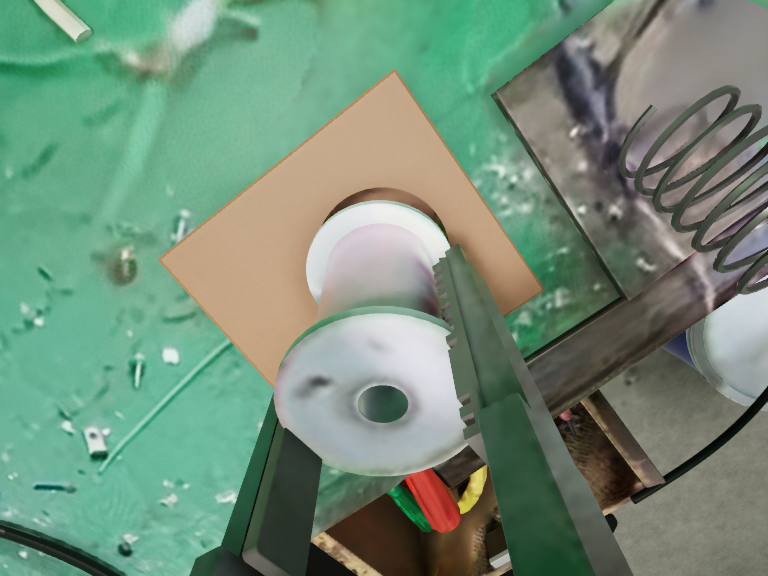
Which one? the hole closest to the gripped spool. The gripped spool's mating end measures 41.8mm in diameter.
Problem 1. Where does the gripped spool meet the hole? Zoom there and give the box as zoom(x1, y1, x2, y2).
zoom(220, 130, 560, 470)
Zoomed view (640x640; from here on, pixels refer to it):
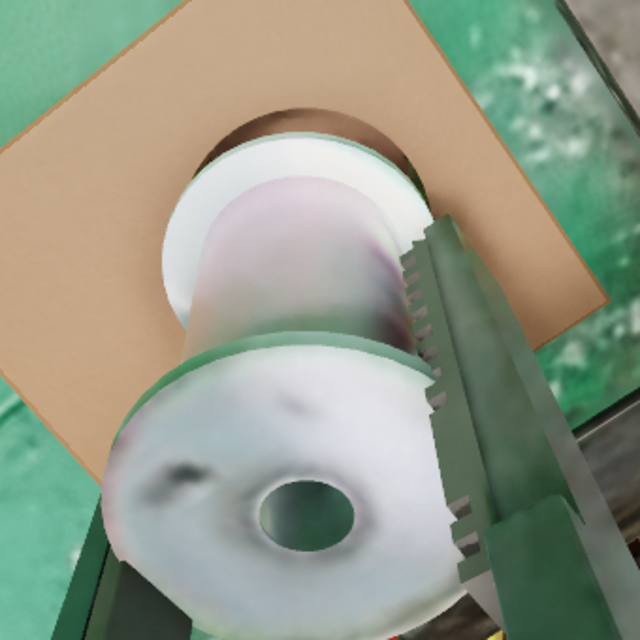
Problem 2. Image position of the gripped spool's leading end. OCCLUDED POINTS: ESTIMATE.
(301, 263)
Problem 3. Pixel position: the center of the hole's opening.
(306, 236)
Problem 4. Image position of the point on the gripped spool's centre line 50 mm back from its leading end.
(301, 482)
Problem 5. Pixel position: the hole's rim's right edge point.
(432, 236)
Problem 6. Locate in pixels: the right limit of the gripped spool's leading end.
(438, 262)
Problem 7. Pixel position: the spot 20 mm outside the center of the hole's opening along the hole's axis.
(305, 265)
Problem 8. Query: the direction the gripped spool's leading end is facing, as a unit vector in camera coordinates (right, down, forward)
[-0.01, -0.49, 0.87]
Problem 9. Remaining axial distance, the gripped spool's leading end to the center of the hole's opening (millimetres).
Hard to tell when looking along the axis: roughly 15 to 31 mm. A side view would help.
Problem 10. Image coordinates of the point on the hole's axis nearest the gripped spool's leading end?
(305, 261)
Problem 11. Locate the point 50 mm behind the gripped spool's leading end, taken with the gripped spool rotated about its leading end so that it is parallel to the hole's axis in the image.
(296, 387)
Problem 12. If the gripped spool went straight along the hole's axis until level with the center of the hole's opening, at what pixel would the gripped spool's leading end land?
(302, 237)
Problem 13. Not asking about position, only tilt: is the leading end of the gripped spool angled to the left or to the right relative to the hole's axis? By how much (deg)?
Left, 0.5°
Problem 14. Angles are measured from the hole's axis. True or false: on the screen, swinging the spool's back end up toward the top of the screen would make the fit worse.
False
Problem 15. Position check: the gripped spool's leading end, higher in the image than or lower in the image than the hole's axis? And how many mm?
Lower, 0.3 mm
